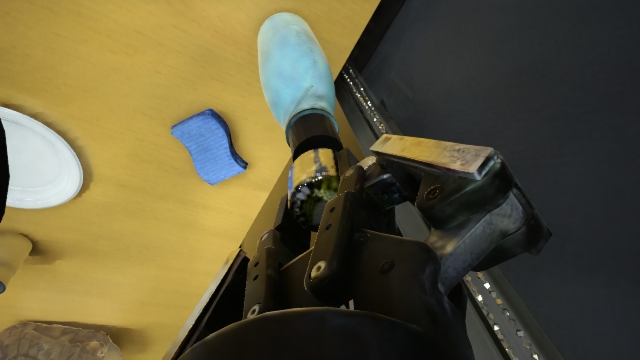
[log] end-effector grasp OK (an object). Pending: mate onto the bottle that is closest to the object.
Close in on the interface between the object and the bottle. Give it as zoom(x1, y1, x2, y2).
zoom(250, 90, 400, 240)
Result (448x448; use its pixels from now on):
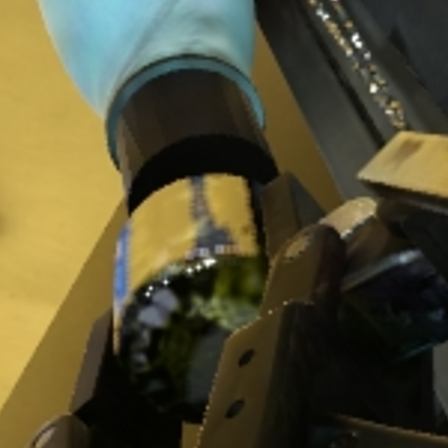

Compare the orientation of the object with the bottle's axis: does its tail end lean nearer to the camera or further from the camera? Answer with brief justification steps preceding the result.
If it were straight, the object would be seen about 40° from end-on
It's seen about 33° from end-on
Its tail end leans 40 - 33 = 7° nearer to the camera, so its leading end points further from the camera
So: Nearer

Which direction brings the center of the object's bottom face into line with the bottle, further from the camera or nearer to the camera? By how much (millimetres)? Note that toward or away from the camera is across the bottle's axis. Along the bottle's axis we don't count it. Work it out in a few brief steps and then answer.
Leading end at [212, 259], bottle at [206, 202]
Gap along the axis ≈ 14.1 mm
Pushed straight on, it lands at [201, 218]
Its miss has a component of 14.4 px further from the camera
Scale that way ≈ 3.77 px/mm
Offset = 14.4 / 3.77 = 3.8 mm
So: 3.8 mm nearer

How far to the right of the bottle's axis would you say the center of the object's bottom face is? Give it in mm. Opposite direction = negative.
-2.0
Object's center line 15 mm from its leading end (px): [217, 301]
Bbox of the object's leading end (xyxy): [116, 173, 307, 335]
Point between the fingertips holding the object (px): [222, 277]
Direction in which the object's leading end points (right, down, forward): [-0.07, -0.54, 0.84]
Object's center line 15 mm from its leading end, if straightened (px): [225, 307]
